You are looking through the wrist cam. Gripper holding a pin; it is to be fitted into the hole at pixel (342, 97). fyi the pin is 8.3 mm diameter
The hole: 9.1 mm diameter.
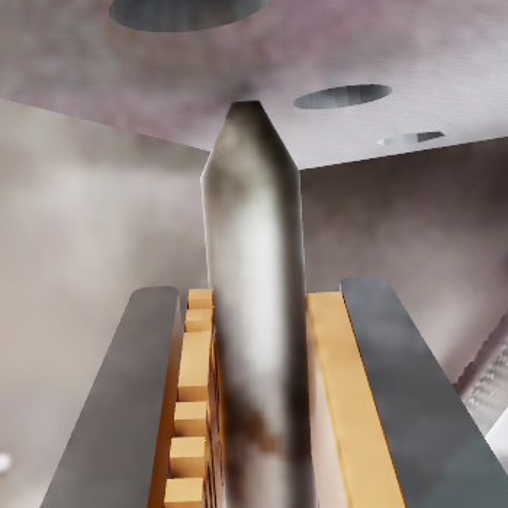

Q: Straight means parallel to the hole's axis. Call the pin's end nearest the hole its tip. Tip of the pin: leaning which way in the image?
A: Right

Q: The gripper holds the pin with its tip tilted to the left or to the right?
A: The tip is tilted to the right.

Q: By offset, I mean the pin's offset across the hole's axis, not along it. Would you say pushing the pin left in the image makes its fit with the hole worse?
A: Yes

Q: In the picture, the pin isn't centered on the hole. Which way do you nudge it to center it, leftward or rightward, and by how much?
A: Rightward, 8 mm

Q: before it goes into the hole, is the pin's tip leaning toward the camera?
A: yes

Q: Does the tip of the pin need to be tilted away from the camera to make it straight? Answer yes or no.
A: yes

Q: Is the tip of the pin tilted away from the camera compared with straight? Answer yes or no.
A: no

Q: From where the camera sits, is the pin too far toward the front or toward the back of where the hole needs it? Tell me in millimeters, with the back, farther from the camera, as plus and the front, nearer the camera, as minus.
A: -8 mm
